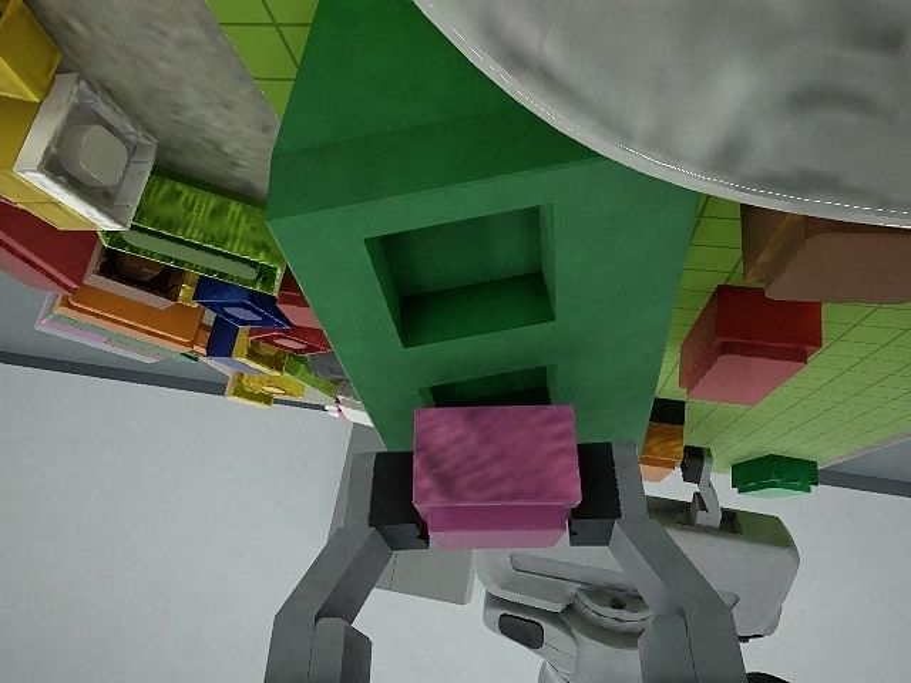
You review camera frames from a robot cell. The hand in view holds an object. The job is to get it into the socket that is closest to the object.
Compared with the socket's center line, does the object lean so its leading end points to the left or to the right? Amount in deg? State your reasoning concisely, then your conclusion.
Leading end at (492, 429)
20 mm back along its center line: (495, 521)
If it were straight, that would be at (507, 515)
The difference has a component of 13.1 px to the left
At about 4.84 px/mm, that's 13.1 / 4.84 = 2.7 mm
Its tail end leans asin(2.7 / 20) = 8° that way, so its leading end points to the right
Answer: right, 8°

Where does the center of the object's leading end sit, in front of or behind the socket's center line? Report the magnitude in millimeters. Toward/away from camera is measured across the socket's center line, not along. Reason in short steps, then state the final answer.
Leading end at (492, 429), socket at (493, 410)
Gap along the axis ≈ 11.8 mm
Pushed straight in, it lands at (484, 385)
Its miss has a component of 26.4 px toward the viewer
Scale that way ≈ 2.12 px/mm
Offset = 26.4 / 2.12 = 12.5 mm
Answer: in front, 12.5 mm

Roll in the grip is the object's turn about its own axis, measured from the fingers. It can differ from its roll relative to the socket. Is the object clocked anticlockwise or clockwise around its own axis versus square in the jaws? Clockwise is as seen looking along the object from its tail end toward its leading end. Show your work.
Across its leading end, its midline runs from (421, 430) to (564, 428)
Square in the fingers, that would run from (422, 432) to (564, 426)
So it's rolled about 5° clockwise
Answer: clockwise

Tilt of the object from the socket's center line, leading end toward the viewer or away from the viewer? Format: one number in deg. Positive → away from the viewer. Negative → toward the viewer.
-10

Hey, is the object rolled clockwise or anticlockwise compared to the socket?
clockwise
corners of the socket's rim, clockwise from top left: (417, 388), (556, 363), (558, 429), (440, 450)
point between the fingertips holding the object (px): (493, 451)
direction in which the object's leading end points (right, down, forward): [-0.01, -0.90, 0.43]
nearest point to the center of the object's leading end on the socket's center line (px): (501, 453)
